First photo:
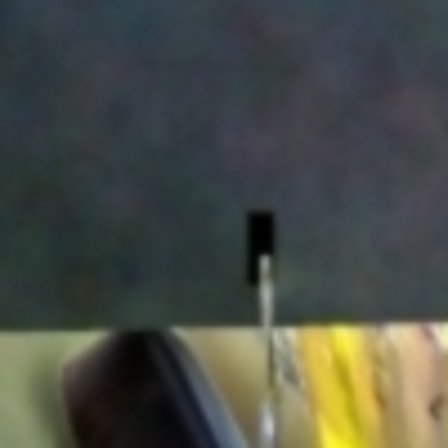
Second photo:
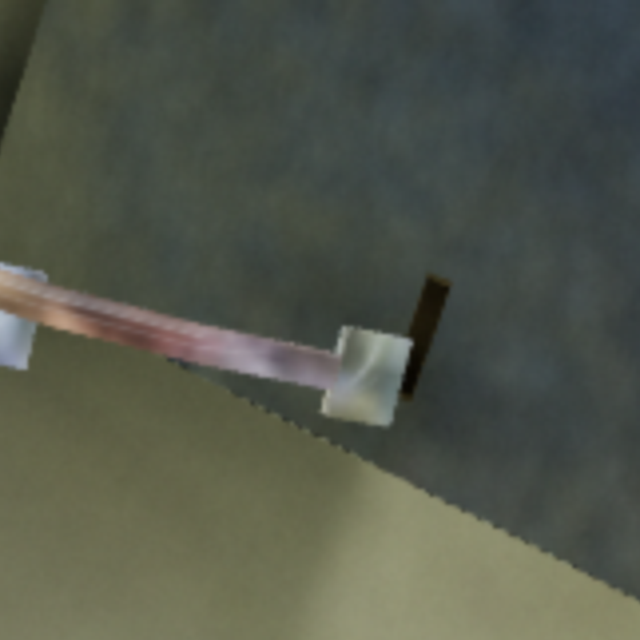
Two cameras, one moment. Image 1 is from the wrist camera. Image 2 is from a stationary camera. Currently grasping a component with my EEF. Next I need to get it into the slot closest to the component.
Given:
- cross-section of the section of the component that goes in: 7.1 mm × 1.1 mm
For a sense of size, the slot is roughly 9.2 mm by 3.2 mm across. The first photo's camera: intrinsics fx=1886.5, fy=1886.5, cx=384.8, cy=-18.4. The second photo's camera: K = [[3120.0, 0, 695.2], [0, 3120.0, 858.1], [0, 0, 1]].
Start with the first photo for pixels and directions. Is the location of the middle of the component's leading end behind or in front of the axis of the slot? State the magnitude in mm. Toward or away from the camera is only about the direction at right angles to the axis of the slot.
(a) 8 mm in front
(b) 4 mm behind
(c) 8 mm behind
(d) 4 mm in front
b
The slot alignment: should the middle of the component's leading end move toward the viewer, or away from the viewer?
toward
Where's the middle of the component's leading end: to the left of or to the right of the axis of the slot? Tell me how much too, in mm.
0 mm
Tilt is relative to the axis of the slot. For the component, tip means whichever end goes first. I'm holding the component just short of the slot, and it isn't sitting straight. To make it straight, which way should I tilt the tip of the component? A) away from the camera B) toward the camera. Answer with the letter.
A
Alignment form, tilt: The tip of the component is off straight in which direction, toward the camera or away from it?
The tip is off straight by 4° toward the camera.
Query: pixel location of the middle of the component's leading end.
x=265, y=280
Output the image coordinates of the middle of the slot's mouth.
x=261, y=248
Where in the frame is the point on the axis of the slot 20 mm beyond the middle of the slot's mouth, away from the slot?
x=262, y=316
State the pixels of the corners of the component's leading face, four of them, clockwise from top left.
x=261, y=254, x=269, y=254, x=270, y=305, x=261, y=305
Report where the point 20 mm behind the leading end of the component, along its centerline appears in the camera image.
x=268, y=362
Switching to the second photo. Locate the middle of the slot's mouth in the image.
x=419, y=338
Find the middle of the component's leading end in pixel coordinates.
x=398, y=383
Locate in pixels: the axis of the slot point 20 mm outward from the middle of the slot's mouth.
x=213, y=270
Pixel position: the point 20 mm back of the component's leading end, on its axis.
x=184, y=338
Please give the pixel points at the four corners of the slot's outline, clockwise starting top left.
x=427, y=278, x=449, y=287, x=411, y=398, x=389, y=388
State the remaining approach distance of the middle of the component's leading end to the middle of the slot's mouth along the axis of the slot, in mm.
1 mm
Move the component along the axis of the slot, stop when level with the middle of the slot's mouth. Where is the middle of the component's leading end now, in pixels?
x=407, y=386
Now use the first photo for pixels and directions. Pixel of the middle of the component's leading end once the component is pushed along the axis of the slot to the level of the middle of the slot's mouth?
x=265, y=277
